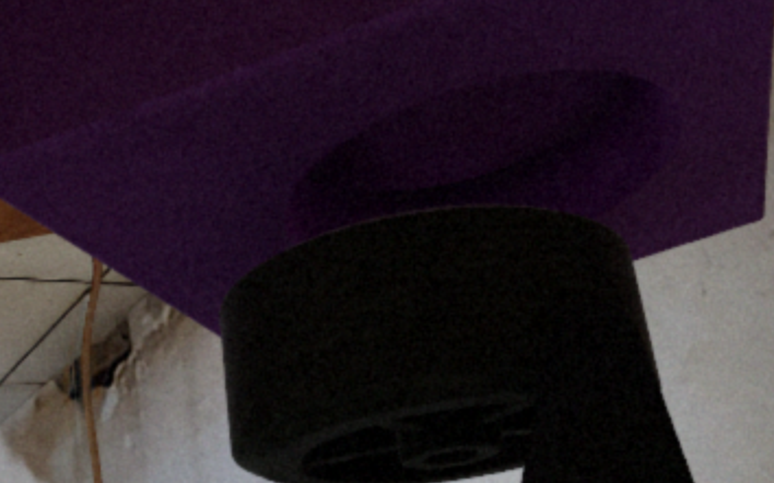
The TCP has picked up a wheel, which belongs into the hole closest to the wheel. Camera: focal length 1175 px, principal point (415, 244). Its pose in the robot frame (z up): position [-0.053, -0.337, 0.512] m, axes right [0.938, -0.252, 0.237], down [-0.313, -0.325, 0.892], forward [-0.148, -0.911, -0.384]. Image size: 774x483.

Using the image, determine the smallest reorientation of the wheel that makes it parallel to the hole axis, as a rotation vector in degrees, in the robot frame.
[0, 6, 0]
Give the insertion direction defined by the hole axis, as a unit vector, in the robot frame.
[0.00, 0.00, -1.00]
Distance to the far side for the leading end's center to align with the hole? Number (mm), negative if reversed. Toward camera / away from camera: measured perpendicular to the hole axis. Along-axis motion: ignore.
+5.6
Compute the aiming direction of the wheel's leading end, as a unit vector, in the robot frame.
[0.10, -0.01, -1.00]
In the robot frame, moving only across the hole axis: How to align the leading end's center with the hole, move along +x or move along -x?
+x
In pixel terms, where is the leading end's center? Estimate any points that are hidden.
(422, 271)
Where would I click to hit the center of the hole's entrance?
(484, 184)
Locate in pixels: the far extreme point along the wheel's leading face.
(444, 325)
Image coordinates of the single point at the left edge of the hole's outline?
(290, 240)
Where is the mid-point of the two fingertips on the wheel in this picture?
(476, 368)
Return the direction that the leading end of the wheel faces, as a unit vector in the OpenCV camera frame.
[-0.14, -0.92, 0.37]
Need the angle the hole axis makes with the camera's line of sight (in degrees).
66 degrees
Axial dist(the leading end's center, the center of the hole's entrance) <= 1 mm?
no
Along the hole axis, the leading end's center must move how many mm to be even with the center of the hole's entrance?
9.9 mm
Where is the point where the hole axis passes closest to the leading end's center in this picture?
(509, 267)
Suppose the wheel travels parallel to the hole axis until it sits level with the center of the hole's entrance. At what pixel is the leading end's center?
(400, 185)
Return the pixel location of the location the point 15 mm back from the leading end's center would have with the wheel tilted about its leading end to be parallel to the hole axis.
(460, 412)
